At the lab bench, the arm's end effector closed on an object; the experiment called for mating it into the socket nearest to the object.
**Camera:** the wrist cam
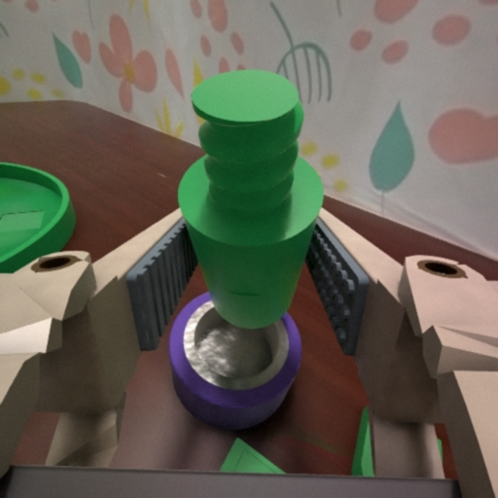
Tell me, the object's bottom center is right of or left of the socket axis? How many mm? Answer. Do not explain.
Right, 2.8 mm
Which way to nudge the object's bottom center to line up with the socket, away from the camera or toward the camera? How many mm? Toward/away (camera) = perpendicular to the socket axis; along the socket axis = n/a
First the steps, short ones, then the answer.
Bottom at x=251, y=287, socket at x=237, y=335
Gap along the axis ≈ 22.6 mm
Pushed straight in, it lands at x=246, y=315
Its miss has a component of 21.5 px away from the camera
Scale that way ≈ 1.56 px/mm
Offset = 21.5 / 1.56 = 13.8 mm
Final answer: Toward, 13.8 mm
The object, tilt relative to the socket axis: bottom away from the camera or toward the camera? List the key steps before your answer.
If it were straight, the object would be seen about 44° from end-on
It's seen about 26° from end-on
Its rear end leans 44 - 26 = 18° toward the camera, so its bottom points away from the camera
Final answer: Away
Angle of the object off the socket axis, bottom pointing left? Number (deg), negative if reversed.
-5
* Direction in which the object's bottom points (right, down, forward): [0.02, 0.56, 0.83]
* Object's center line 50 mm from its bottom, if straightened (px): x=269, y=198
